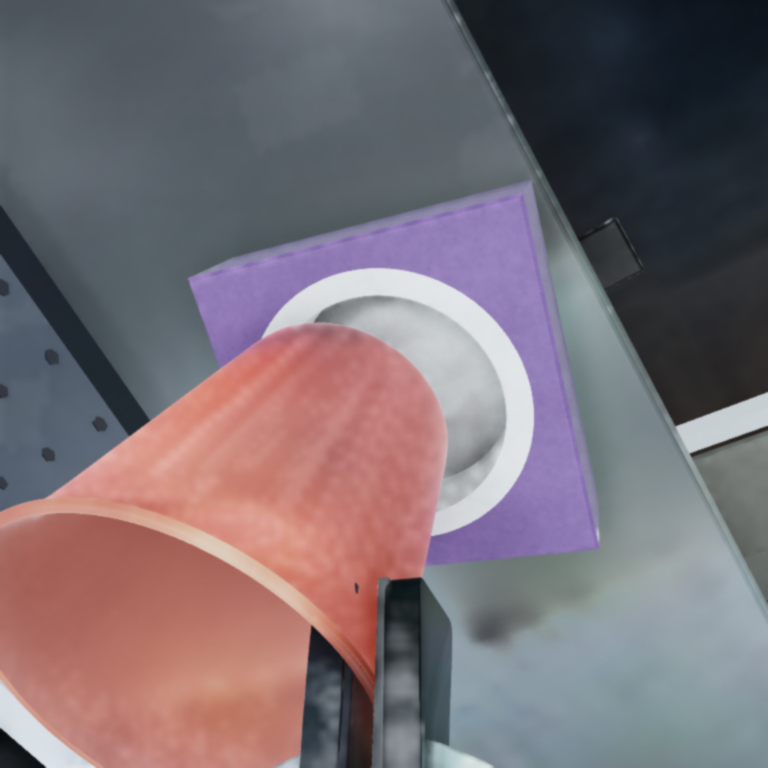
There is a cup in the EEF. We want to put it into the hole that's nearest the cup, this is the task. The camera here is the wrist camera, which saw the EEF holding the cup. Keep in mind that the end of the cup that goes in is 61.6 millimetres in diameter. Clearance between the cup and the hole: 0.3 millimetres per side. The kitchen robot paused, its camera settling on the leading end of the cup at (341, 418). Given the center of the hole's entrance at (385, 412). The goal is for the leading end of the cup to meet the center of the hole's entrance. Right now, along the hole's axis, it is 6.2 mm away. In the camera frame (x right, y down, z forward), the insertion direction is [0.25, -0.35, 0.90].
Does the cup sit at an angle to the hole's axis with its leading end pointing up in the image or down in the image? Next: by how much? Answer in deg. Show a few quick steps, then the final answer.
Leading end at (341, 418)
50 mm back along its center line: (254, 555)
If it were straight, that would be at (264, 520)
The difference has a component of 39.3 px down in the image
At about 4.33 px/mm, that's 39.3 / 4.33 = 9.1 mm
Its tail end leans asin(9.1 / 50) = 10° that way, so its leading end points up in the image
=> 10 degrees up
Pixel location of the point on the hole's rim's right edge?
(506, 424)
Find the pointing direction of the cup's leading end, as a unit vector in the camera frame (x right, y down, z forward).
[0.30, -0.51, 0.80]
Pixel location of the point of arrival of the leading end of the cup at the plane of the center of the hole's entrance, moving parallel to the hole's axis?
(348, 409)
